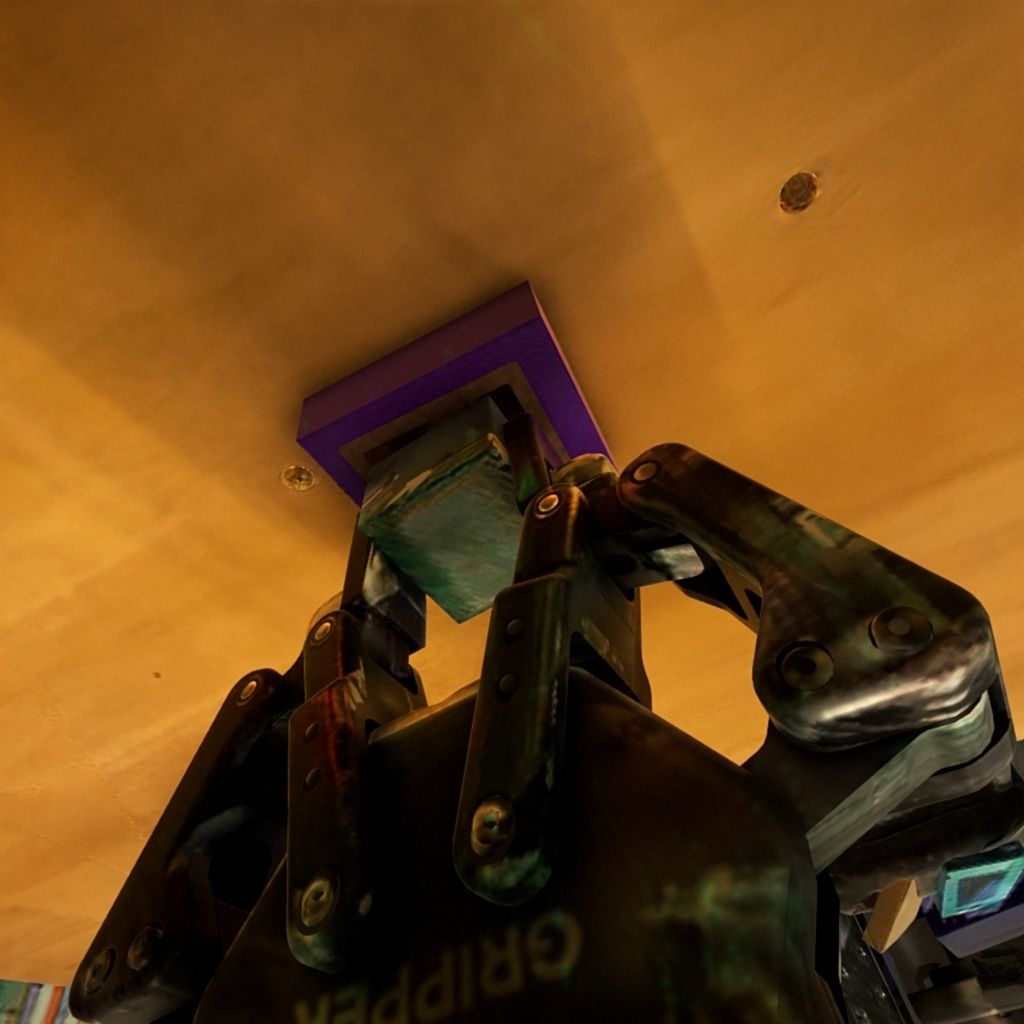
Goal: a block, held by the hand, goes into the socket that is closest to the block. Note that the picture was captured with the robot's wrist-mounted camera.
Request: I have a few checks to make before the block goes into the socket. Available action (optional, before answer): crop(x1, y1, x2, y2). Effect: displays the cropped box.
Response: crop(220, 310, 640, 730)
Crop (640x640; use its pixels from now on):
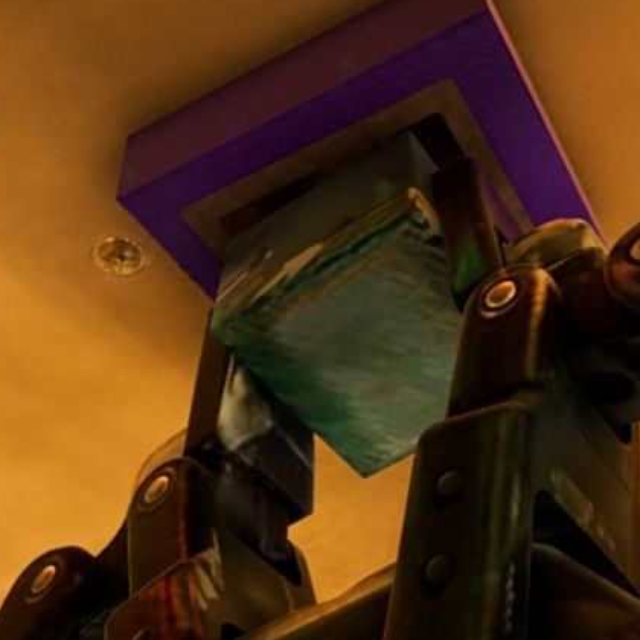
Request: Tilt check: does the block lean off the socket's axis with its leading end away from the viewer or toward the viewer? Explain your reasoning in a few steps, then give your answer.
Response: Leading end at (382, 264)
20 mm back along its center line: (386, 331)
If it were straight, that would be at (392, 342)
The difference has a component of 11.1 px toward the viewer
At about 4.31 px/mm, that's 11.1 / 4.31 = 2.6 mm
Its back end leans asin(2.6 / 20) = 7° that way, so its leading end points away from the viewer
=> away
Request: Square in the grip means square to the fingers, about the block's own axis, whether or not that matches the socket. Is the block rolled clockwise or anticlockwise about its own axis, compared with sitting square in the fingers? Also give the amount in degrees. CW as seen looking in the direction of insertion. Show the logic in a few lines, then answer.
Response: Across its leading end, its midline runs from (298, 314) to (471, 212)
Square in the fingers, that would run from (297, 313) to (471, 213)
So it's rolled about 1° anticlockwise
=> 1° anticlockwise
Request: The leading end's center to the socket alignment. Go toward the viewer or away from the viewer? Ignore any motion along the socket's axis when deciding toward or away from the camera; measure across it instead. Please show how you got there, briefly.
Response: Leading end at (382, 264), socket at (387, 255)
Gap along the axis ≈ 5.1 mm
Pushed straight in, it lands at (380, 246)
Its miss has a component of 9.4 px toward the viewer
Scale that way ≈ 4.17 px/mm
Offset = 9.4 / 4.17 = 2.3 mm
=> away
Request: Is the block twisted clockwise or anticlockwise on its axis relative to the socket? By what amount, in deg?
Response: 6° anticlockwise
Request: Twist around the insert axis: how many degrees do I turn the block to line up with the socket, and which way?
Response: 6°, clockwise
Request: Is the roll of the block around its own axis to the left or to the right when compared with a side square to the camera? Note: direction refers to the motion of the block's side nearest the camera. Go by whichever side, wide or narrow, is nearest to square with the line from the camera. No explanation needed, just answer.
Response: left
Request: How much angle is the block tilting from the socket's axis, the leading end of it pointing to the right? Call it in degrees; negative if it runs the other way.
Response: 2
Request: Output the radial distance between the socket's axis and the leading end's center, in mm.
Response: 2.5
